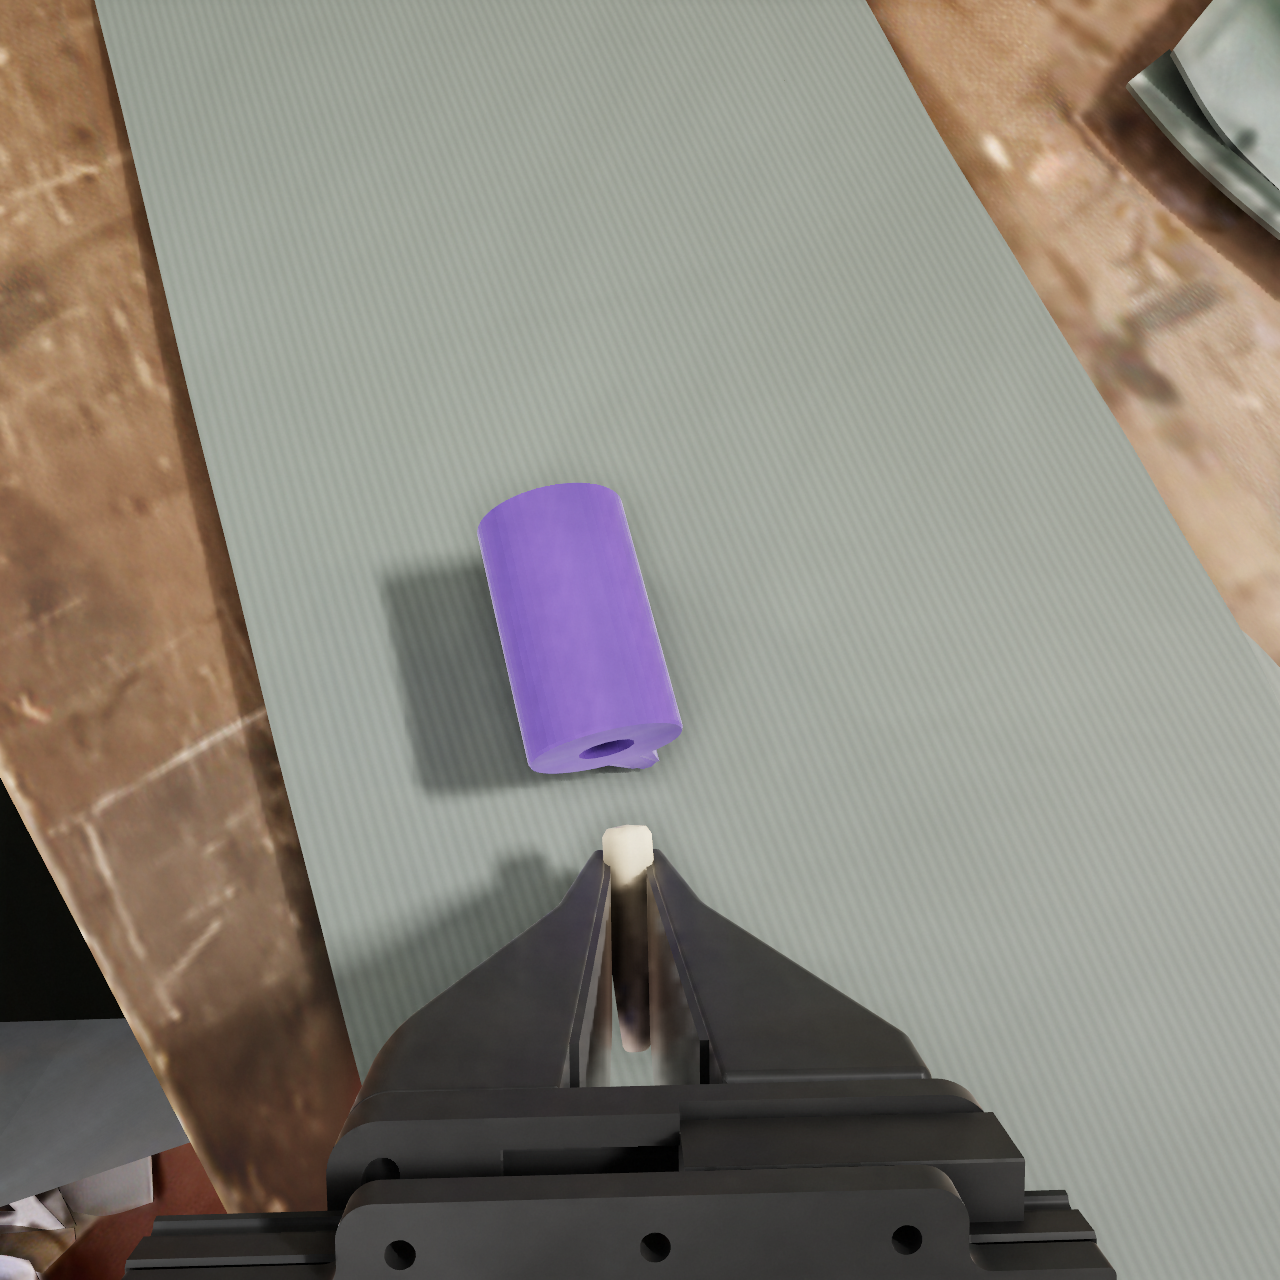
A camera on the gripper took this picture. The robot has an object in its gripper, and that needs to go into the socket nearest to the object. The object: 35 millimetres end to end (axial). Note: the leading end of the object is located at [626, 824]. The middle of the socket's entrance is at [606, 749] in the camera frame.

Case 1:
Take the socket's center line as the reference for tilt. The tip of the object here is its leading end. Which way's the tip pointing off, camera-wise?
Toward the camera.
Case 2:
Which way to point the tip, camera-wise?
Away from the camera.
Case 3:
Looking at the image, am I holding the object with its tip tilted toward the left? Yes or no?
No
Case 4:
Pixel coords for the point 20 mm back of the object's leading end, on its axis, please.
[634, 950]
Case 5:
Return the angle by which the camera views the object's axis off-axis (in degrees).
87 degrees
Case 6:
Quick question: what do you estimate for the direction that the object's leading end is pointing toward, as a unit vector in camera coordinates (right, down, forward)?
[-0.07, -0.97, 0.22]
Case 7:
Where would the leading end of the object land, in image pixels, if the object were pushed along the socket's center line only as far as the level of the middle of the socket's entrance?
[607, 748]
